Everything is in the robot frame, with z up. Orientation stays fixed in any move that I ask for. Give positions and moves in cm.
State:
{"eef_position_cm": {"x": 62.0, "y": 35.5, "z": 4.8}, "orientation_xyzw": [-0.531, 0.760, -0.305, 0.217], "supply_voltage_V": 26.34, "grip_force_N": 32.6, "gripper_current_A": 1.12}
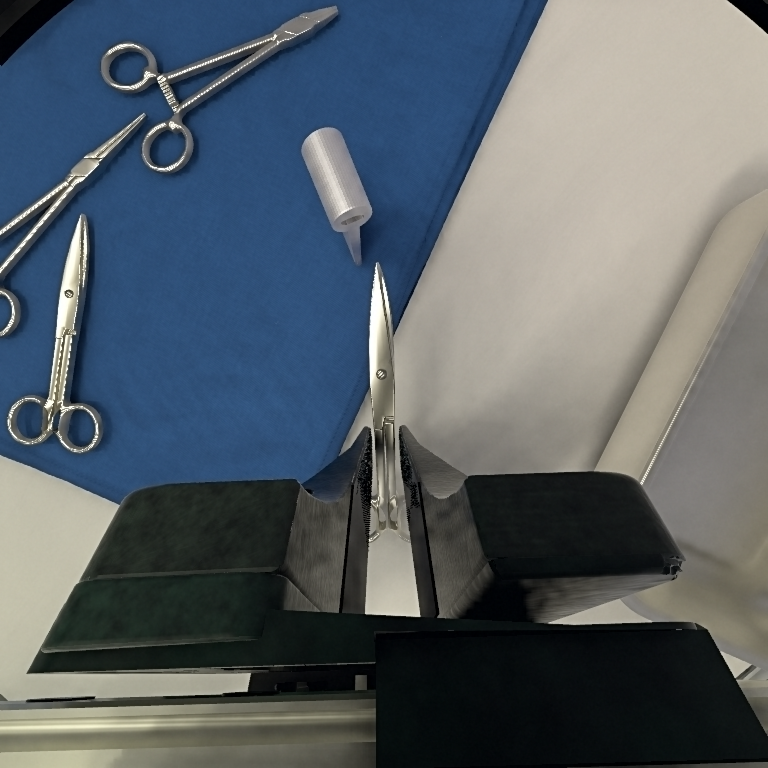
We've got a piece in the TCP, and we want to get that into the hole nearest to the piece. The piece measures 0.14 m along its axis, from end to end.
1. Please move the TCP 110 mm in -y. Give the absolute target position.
{"x": 62.0, "y": 24.5, "z": 4.8}
